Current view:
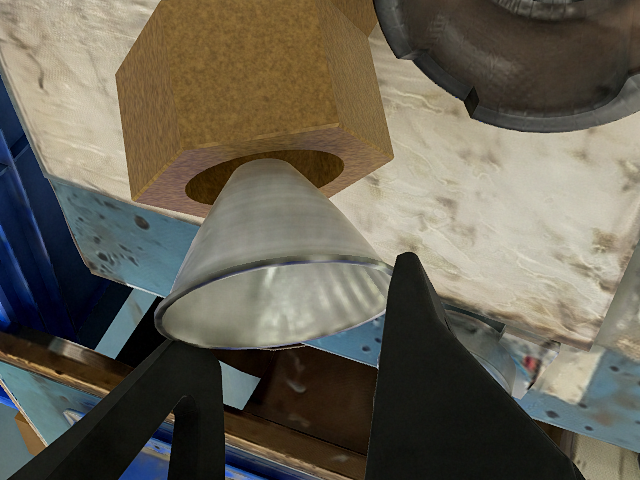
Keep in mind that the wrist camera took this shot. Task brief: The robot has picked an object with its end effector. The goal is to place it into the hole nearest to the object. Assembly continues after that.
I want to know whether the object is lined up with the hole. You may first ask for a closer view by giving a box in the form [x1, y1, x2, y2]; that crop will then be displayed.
[50, 20, 380, 350]
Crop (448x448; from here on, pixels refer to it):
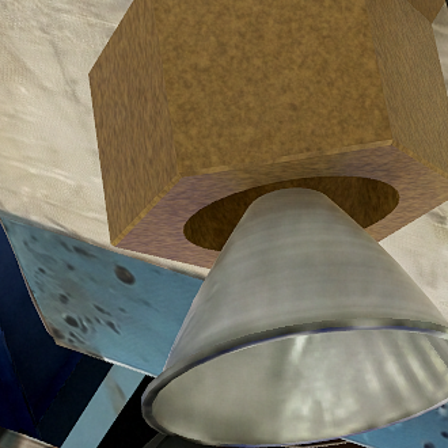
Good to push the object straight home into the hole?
Not yet. Swing the object's rear end 12° away from the camera, pivoting on its leading end. Shift the object 1.08 cm away from the camera. Then guide it straight in.
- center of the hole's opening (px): (292, 218)
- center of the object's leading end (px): (289, 211)
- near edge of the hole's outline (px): (286, 180)
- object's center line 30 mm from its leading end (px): (315, 388)
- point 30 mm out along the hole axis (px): (323, 390)
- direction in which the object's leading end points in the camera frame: [-0.16, -0.90, 0.41]
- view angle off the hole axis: 72°
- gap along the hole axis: 0.23 cm
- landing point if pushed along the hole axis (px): (286, 197)
